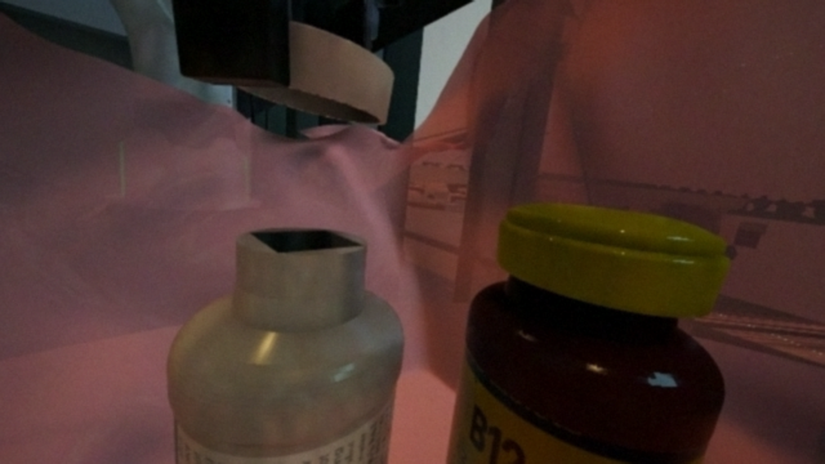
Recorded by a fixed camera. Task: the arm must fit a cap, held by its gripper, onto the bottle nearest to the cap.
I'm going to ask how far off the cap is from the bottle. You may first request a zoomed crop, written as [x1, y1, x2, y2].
[130, 0, 430, 300]
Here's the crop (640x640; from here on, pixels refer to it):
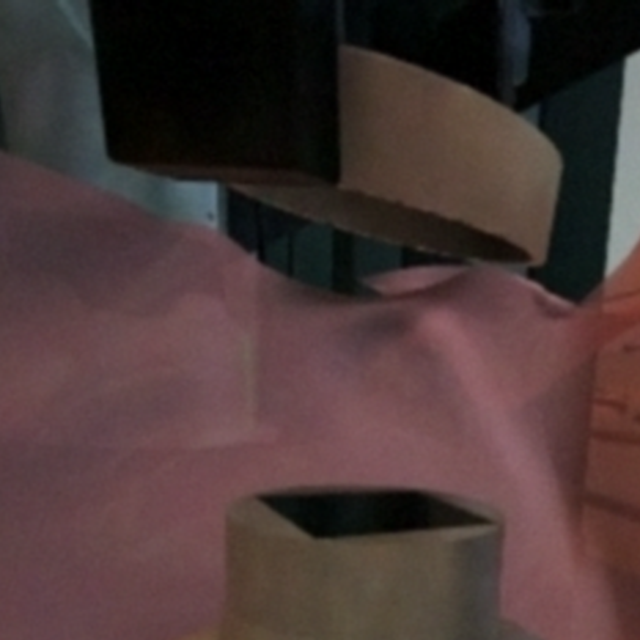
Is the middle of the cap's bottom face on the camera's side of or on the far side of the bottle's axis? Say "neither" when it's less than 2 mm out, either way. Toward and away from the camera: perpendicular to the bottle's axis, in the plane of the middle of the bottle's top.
Far side
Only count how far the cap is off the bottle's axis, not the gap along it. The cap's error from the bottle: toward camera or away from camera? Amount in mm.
Away from camera, 12.2 mm.
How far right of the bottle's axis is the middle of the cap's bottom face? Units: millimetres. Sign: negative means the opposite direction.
0.5
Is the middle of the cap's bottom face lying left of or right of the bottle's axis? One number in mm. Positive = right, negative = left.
0.5
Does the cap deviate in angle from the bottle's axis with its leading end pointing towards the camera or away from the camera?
Away
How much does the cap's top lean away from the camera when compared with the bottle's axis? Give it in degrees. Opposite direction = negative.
-4
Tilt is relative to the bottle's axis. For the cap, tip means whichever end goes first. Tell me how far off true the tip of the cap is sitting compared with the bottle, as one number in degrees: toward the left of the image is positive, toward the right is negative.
4°
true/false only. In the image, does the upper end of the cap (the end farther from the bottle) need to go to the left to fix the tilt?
true
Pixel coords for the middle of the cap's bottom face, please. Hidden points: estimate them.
[395, 226]
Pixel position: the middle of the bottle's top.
[376, 509]
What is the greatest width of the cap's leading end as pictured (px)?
341
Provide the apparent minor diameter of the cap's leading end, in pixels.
43
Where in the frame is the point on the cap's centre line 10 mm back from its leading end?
[405, 142]
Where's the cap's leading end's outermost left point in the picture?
[219, 179]
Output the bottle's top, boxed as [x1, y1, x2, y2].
[225, 484, 506, 544]
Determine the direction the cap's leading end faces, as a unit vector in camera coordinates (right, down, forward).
[-0.20, 0.96, 0.21]
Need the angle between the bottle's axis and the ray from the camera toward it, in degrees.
77
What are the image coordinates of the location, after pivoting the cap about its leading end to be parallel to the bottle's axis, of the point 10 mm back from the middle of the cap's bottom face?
[399, 142]
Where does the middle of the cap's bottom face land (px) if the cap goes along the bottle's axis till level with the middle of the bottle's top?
[381, 489]
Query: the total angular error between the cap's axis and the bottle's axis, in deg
6
